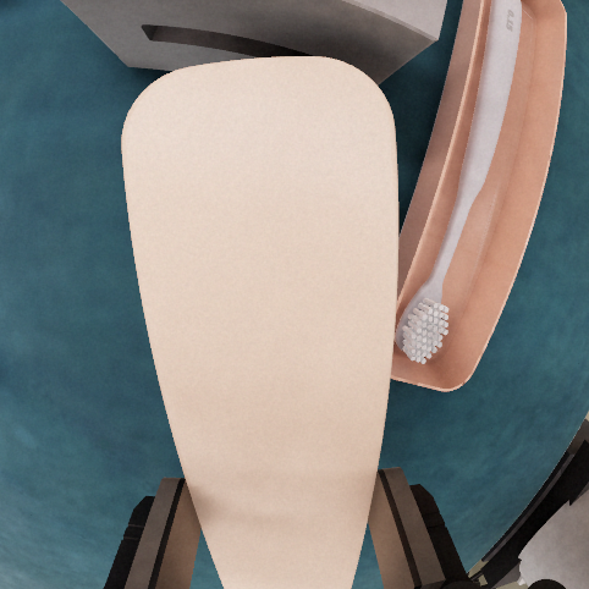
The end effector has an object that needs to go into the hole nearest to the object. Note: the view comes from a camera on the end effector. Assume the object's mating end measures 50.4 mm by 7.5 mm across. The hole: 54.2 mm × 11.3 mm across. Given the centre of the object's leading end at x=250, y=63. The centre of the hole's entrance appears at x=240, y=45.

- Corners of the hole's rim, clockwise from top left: x=139, y=24, x=344, y=66, x=333, y=80, x=149, y=40
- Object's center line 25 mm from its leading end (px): x=260, y=186
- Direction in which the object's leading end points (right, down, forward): [-0.07, -0.91, -0.41]
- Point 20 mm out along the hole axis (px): x=218, y=108
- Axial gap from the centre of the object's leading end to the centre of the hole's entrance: 16 mm
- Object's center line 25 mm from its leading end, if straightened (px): x=213, y=182
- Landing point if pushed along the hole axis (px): x=274, y=2
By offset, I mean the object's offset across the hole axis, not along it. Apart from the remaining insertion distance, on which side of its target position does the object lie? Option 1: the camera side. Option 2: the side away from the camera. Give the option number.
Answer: 1
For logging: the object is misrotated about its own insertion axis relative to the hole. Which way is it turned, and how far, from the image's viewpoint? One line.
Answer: counterclockwise 4.1 degrees
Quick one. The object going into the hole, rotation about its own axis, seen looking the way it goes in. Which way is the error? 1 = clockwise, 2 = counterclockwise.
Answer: 2
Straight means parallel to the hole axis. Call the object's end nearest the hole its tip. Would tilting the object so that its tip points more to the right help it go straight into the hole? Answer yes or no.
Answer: yes
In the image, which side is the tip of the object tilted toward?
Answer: Left
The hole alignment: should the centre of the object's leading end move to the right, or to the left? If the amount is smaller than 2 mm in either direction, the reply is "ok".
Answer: Left
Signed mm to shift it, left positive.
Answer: 4 mm
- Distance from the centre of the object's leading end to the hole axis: 27 mm
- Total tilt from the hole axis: 20.2°
